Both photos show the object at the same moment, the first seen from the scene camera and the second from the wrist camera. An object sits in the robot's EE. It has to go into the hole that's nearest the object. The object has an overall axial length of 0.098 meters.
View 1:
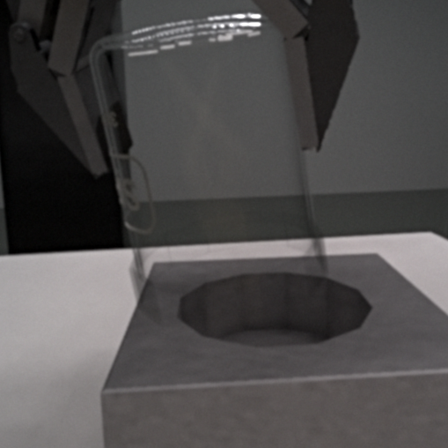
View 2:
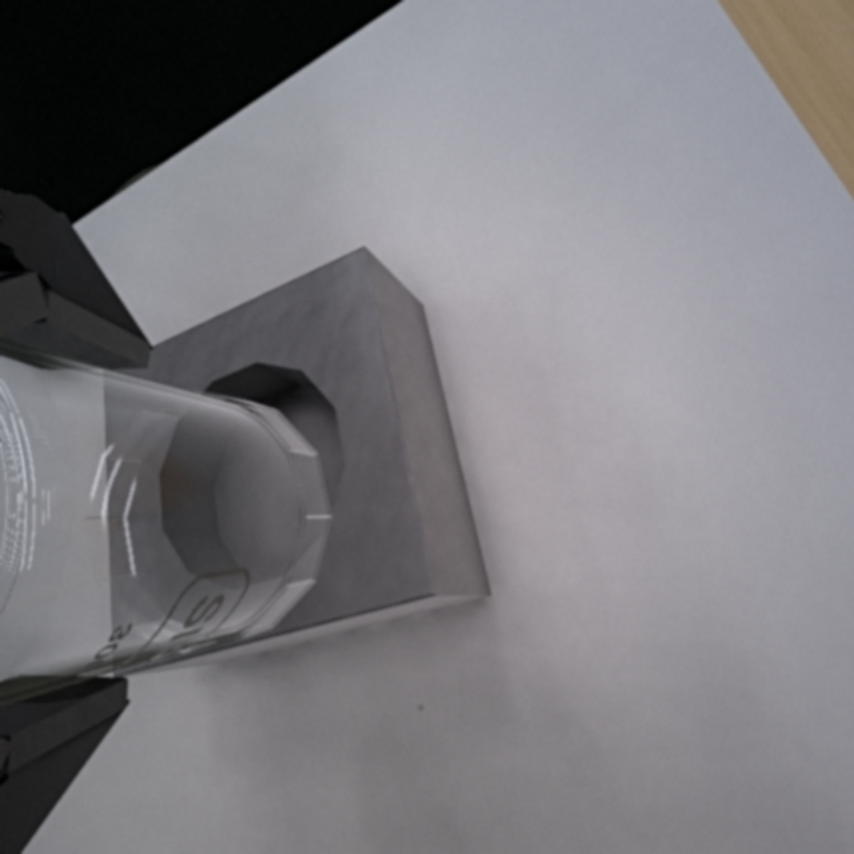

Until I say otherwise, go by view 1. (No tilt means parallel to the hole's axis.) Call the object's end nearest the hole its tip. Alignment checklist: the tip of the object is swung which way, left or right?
right
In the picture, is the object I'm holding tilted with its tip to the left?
No
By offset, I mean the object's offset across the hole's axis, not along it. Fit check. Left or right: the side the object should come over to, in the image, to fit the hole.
Right
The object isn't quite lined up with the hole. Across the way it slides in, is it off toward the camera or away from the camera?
away
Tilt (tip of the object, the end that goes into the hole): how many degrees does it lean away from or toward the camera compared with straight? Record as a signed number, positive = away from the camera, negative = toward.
5.5°
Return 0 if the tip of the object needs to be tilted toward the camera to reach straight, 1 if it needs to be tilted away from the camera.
0
